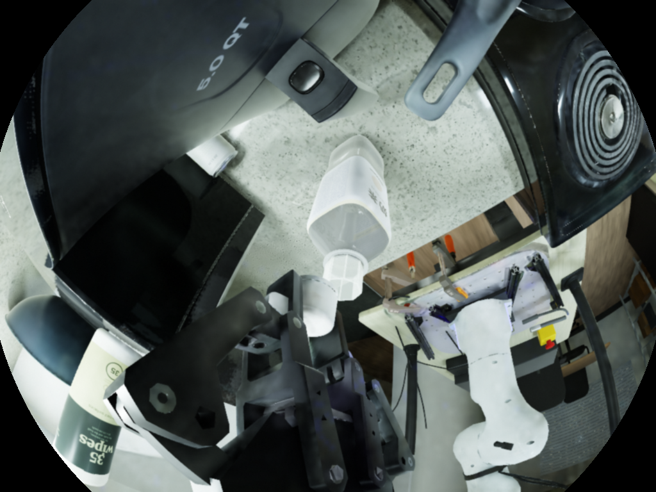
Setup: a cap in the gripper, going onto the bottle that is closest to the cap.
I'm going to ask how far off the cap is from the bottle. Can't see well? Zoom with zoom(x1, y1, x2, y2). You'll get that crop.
zoom(240, 210, 420, 390)
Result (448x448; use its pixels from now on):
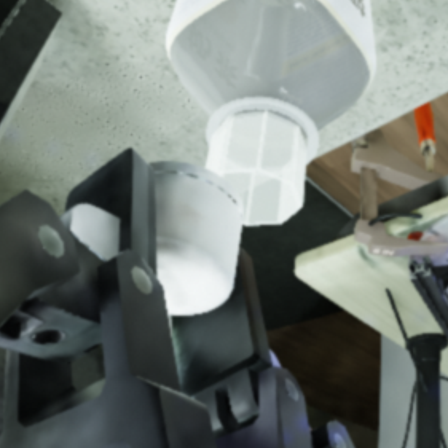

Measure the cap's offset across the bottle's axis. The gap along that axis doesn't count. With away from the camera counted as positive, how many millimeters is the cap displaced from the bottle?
-4.1 mm

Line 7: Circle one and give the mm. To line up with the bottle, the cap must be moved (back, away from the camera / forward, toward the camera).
Back, away from the camera, 4.1 mm

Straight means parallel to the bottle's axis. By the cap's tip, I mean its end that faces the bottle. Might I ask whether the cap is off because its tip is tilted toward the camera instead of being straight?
No

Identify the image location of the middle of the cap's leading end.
(180, 204)

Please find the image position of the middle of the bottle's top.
(251, 198)

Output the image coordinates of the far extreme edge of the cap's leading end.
(176, 241)

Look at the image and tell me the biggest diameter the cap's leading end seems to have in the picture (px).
127

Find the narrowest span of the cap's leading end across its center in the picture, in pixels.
80

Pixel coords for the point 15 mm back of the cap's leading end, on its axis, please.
(167, 255)

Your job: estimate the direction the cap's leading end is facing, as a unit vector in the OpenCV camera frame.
[0.15, -0.63, 0.76]

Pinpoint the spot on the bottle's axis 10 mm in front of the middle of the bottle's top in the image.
(246, 231)

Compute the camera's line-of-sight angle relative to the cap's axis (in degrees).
52

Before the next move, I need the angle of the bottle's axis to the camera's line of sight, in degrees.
54

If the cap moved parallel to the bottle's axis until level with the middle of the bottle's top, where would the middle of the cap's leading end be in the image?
(187, 176)

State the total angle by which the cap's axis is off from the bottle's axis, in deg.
4
